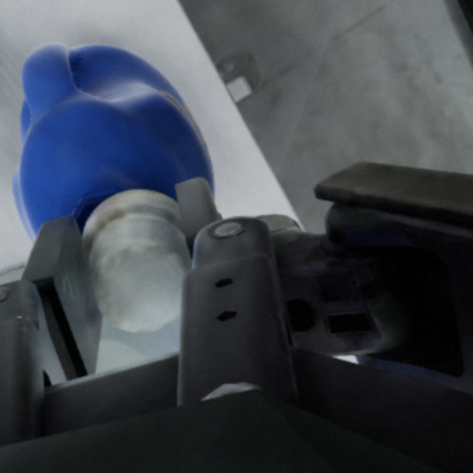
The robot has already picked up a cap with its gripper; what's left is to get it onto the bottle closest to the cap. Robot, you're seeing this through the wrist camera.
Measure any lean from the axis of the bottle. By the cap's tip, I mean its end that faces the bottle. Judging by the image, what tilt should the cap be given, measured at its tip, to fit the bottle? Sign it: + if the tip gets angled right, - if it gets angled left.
2.8°
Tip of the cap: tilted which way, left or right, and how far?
2.8° to the left
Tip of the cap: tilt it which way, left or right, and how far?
2.8° to the right
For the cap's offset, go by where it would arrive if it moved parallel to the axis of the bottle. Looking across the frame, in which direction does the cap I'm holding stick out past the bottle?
To the right.
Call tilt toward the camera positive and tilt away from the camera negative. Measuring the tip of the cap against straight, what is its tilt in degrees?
+8.3°
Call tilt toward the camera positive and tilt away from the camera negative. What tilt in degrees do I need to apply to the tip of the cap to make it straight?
-8.3°
